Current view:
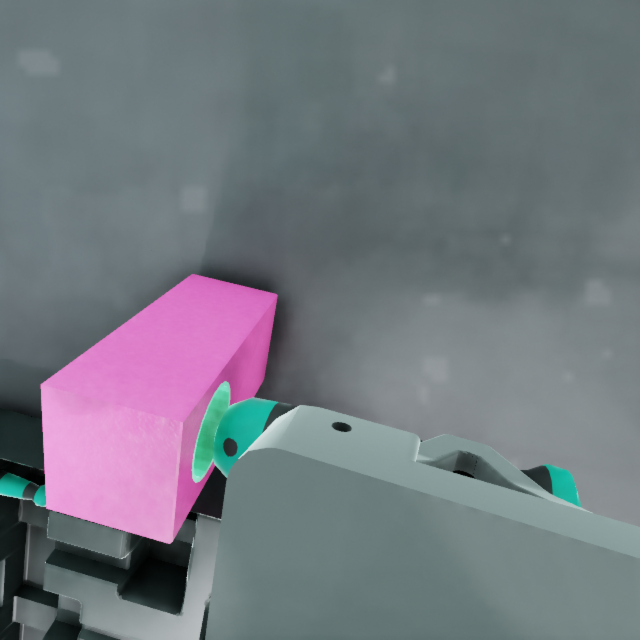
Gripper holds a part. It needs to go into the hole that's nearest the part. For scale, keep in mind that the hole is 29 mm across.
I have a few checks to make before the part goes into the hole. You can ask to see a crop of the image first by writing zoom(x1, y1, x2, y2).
zoom(120, 360, 290, 530)
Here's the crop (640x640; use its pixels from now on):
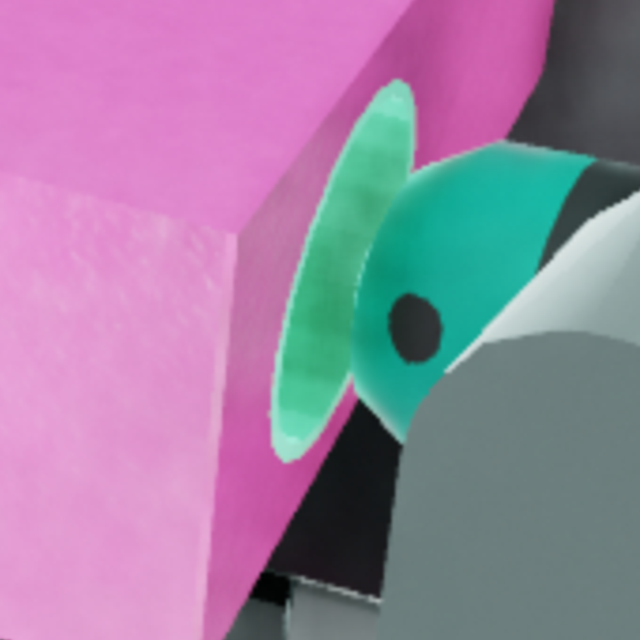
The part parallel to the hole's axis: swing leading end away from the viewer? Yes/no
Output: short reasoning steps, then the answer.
If it were straight, the part would be seen about 78° from end-on
It's seen about 72° from end-on
Its tail end leans 78 - 72 = 6° toward the viewer, so its leading end points away from the viewer
Answer: no
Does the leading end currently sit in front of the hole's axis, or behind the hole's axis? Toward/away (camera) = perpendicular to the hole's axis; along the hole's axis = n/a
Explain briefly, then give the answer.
Leading end at (378, 276), hole at (348, 267)
Gap along the axis ≈ 2.1 mm
Pushed straight in, it lands at (355, 270)
Its miss has a component of 6.9 px away from the viewer
Scale that way ≈ 2.71 px/mm
Offset = 6.9 / 2.71 = 2.5 mm
Answer: behind
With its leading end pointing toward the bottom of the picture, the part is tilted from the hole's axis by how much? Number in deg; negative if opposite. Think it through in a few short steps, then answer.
Leading end at (378, 276)
10 mm back along its center line: (489, 304)
If it were straight, that would be at (491, 306)
The difference has a component of 1.8 px toward the top of the picture
At about 12.31 px/mm, that's 1.8 / 12.31 = 0.1 mm
Its tail end leans asin(0.1 / 10) = 1° that way, so its leading end points toward the bottom of the picture
Answer: 1
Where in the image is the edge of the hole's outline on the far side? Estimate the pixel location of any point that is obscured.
(384, 276)
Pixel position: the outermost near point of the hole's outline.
(306, 255)
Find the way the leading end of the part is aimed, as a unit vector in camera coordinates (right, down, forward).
[-0.97, -0.19, 0.18]
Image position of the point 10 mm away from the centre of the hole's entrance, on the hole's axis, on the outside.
(463, 297)
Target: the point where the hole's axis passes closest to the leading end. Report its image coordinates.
(372, 273)
